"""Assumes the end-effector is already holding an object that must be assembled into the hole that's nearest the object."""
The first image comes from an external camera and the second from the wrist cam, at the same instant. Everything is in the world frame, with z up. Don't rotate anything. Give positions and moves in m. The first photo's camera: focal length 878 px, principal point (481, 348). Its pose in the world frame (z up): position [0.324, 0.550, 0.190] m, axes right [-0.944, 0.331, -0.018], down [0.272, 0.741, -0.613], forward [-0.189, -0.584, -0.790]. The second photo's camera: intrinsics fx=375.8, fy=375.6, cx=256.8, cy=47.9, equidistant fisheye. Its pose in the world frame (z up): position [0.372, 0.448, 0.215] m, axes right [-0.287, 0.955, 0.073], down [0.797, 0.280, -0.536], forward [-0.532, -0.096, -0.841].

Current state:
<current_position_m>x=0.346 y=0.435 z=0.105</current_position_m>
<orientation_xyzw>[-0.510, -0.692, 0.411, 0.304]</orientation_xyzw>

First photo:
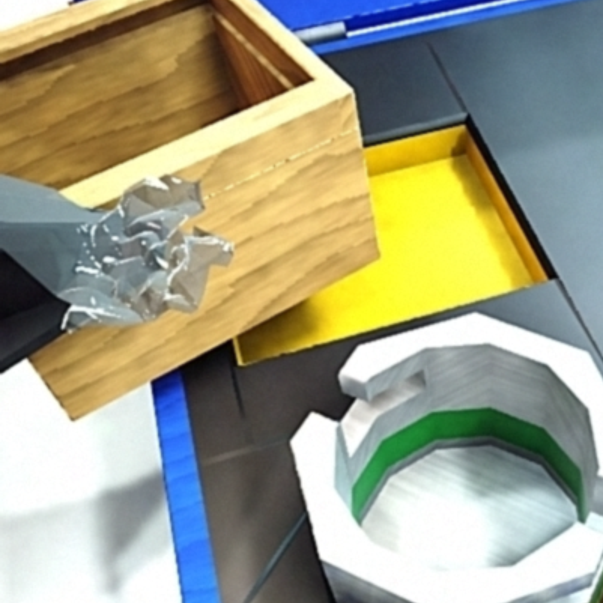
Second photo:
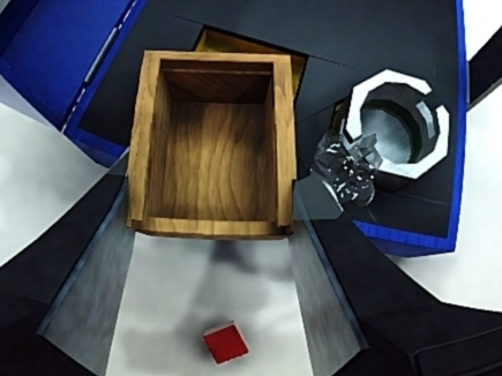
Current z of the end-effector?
0.105
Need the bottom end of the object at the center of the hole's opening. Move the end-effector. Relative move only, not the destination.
x=-0.033 y=-0.003 z=-0.008
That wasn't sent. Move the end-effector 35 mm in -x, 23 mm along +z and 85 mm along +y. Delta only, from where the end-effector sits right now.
x=-0.035 y=0.085 z=0.023
